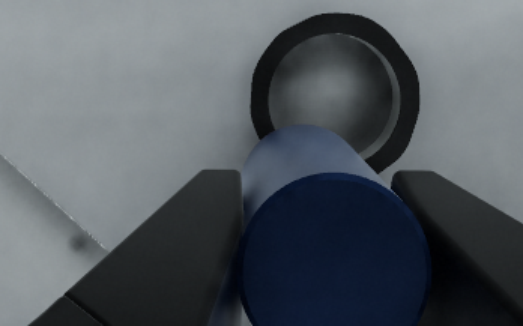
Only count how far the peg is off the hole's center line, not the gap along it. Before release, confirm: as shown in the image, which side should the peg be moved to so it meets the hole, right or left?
Right

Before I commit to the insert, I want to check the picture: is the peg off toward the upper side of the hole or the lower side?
It's off toward the lower side in the picture.

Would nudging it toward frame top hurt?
No

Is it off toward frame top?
No
